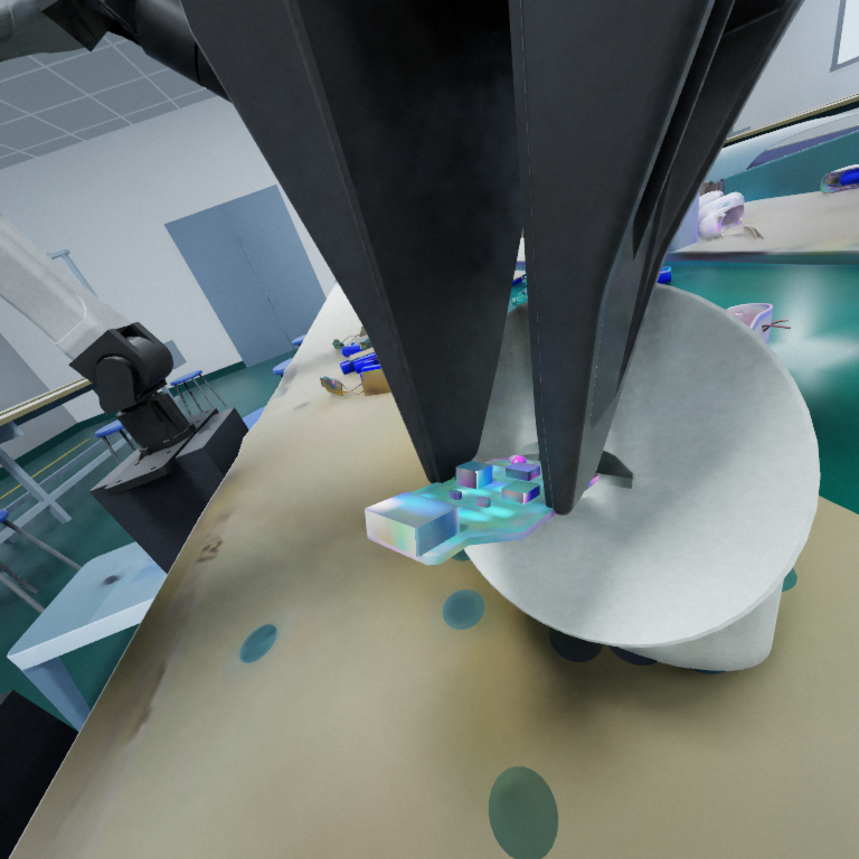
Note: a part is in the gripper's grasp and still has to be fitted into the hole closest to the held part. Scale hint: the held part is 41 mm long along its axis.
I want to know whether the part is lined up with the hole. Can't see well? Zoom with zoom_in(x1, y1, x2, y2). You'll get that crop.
zoom_in(370, 350, 750, 730)
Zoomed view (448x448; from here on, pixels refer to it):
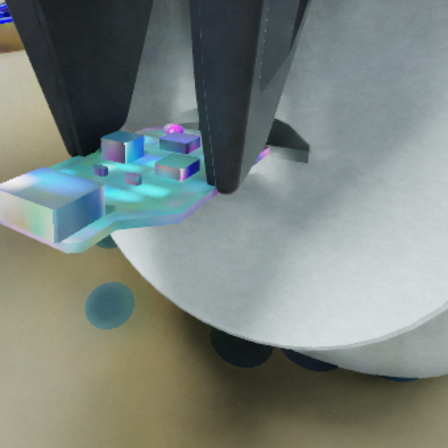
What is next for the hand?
Swing the part's back end 9° up in the image and 2° toward the camera, pivoting on its leading end. Then guide it straight in.
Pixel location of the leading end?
(209, 132)
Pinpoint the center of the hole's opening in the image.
(229, 129)
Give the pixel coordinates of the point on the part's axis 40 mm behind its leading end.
(28, 227)
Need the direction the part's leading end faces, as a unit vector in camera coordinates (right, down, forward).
[0.67, -0.16, 0.72]
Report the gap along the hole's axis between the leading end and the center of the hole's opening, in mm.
7.2 mm
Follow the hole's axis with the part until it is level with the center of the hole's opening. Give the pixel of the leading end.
(227, 130)
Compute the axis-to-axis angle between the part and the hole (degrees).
10°
